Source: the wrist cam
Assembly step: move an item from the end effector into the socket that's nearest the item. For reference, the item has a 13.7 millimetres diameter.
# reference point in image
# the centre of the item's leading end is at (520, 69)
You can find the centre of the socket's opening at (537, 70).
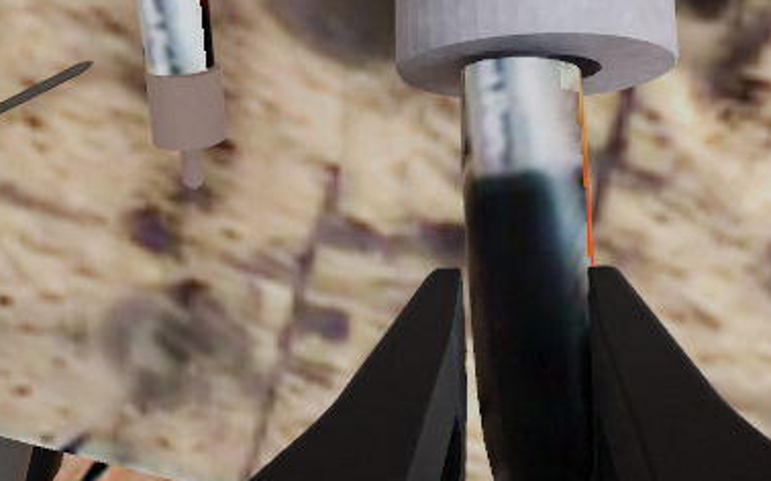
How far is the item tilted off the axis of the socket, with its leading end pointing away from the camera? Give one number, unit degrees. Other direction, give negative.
-1

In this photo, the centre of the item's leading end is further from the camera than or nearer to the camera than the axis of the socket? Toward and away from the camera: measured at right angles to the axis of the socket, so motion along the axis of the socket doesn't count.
Nearer

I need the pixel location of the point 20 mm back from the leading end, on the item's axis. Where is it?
(527, 252)

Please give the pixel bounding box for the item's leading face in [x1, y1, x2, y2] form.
[460, 54, 581, 82]

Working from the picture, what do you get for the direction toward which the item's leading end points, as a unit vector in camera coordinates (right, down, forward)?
[-0.03, -0.97, 0.25]

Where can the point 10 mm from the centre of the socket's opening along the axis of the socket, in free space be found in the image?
(541, 156)

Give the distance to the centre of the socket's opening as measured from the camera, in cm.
12.7 cm

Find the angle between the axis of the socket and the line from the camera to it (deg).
76

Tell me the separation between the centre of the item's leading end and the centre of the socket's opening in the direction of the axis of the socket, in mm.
1.0

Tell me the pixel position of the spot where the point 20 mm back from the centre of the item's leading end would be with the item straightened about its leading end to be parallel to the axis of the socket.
(528, 252)

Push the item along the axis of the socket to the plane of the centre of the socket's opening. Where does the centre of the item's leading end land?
(520, 61)
